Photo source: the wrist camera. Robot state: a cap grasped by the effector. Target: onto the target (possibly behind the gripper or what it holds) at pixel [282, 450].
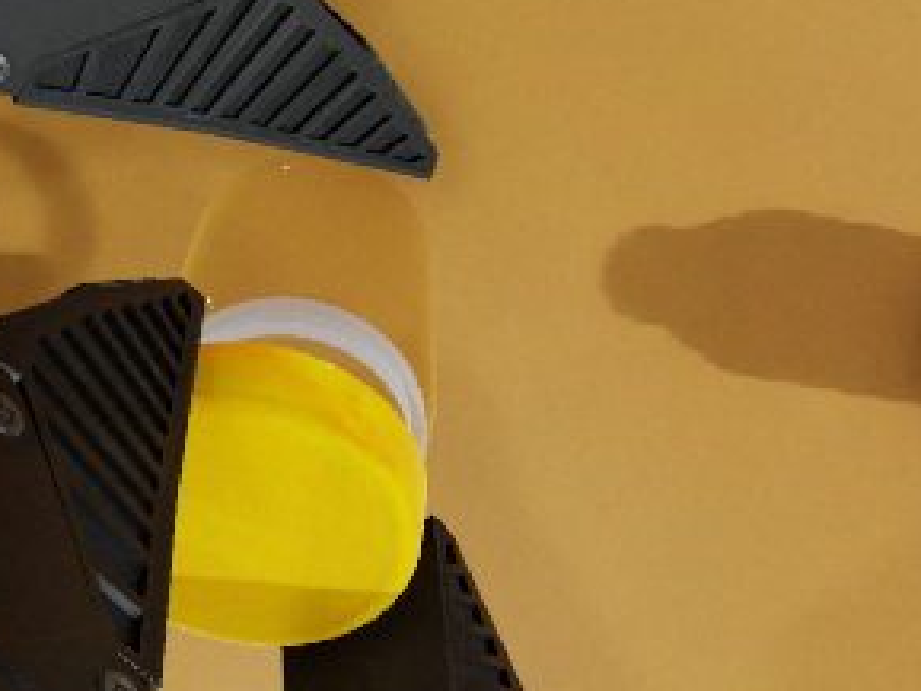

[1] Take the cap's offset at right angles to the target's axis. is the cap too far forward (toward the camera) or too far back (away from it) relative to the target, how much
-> too far forward, 2 mm
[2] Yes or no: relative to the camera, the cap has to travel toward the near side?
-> No
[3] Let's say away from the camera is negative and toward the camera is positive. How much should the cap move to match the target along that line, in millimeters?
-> -2 mm
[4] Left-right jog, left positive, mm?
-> -3 mm
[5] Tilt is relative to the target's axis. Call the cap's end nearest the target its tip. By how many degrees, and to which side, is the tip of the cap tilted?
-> 2° to the right
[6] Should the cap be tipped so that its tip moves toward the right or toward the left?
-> Its tip should move toward the left.
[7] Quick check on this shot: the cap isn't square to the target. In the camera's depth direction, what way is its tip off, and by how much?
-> Toward the camera, 14°
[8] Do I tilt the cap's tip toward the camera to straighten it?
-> No.
